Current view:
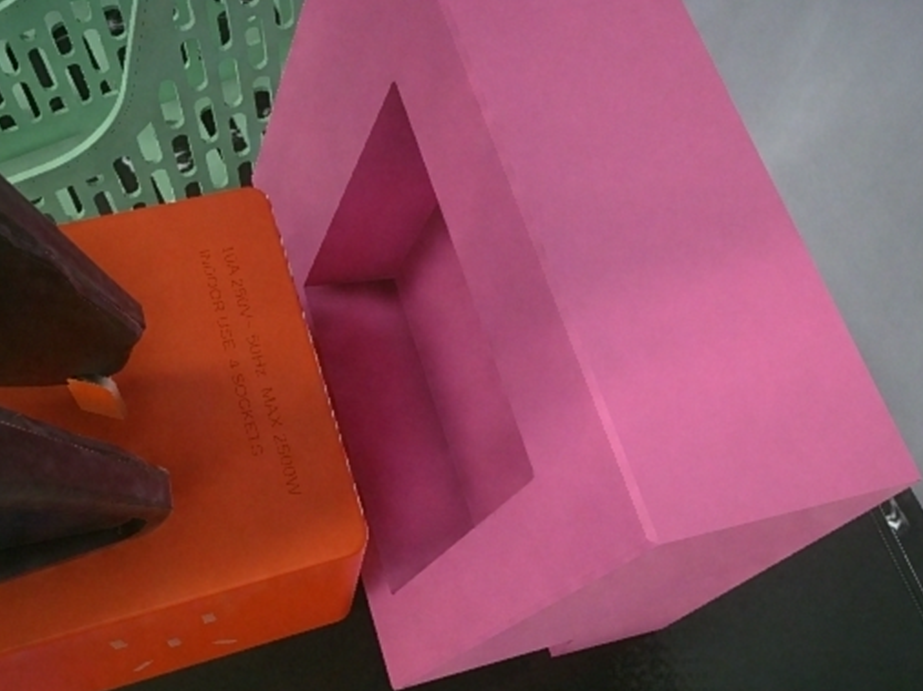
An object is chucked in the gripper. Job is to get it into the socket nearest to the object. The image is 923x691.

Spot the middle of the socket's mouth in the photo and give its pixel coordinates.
(392, 360)
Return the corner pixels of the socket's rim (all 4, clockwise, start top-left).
(394, 77), (535, 477), (391, 596), (302, 286)
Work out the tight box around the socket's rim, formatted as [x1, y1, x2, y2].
[302, 77, 535, 596]
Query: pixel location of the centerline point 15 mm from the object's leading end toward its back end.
(228, 441)
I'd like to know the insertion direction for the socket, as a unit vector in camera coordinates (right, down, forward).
[0.90, -0.13, 0.41]
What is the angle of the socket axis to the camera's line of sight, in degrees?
67°
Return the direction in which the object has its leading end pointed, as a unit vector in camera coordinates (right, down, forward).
[0.95, -0.24, 0.20]
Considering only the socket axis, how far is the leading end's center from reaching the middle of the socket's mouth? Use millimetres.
8 mm
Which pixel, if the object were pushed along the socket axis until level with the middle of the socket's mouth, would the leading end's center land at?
(355, 412)
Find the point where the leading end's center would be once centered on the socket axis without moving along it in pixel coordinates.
(347, 366)
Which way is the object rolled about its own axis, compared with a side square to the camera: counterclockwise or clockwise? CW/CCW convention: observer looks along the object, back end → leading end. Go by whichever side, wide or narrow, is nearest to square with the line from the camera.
counterclockwise
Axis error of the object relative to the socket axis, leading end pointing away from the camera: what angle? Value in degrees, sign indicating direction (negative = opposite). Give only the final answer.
-12
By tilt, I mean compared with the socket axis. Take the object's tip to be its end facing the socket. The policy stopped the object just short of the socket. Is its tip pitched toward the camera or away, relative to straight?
Its tip is pitched toward the camera.
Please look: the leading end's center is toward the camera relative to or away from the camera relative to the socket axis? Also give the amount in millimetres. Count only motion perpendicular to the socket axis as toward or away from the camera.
away, 20 mm
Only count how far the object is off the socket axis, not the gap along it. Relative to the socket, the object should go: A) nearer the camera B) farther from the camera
A
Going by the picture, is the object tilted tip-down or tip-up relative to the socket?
tip-up
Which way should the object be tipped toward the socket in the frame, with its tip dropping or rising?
dropping
